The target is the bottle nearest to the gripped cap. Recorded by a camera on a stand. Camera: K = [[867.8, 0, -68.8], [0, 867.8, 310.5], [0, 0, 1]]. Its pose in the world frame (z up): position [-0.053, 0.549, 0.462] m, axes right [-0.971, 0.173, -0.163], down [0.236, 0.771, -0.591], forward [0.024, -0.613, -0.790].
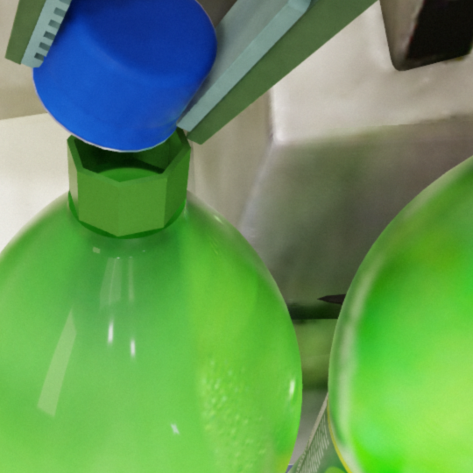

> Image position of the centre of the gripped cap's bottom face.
(106, 88)
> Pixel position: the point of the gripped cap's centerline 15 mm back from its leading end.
(138, 33)
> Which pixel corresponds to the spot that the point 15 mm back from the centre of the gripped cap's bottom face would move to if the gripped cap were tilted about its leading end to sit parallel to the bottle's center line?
(106, 25)
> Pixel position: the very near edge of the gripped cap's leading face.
(102, 149)
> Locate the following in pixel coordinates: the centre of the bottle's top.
(127, 143)
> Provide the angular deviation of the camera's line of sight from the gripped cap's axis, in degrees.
49 degrees
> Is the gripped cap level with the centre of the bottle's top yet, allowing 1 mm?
no
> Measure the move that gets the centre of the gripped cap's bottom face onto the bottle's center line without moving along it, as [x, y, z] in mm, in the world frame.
[-3.1, 4.2, 0.0]
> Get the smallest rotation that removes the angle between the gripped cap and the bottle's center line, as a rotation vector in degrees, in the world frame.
[12, 20, 0]
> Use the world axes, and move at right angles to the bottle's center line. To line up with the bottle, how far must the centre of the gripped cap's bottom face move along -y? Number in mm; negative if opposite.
-4
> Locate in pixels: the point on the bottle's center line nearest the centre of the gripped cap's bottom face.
(128, 98)
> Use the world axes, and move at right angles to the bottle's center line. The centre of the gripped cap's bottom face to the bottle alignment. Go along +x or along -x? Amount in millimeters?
-x, 3 mm
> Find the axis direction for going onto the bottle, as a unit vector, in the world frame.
[0.00, 0.00, -1.00]
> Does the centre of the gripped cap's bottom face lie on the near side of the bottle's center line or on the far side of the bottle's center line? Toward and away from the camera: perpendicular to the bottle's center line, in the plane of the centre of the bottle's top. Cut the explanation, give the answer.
far side
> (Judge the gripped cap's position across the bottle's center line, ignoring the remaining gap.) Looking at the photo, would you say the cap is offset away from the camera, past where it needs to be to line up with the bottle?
Yes
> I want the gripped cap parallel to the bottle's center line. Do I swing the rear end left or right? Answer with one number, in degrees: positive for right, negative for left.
-23
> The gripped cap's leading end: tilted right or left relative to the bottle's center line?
left
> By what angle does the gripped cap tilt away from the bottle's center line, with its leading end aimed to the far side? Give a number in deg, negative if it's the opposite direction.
+6
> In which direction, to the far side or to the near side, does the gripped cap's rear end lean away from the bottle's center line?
near side
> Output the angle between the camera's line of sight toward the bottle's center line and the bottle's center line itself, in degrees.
47 degrees
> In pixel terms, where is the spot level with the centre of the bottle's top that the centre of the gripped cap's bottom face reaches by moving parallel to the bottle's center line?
(107, 134)
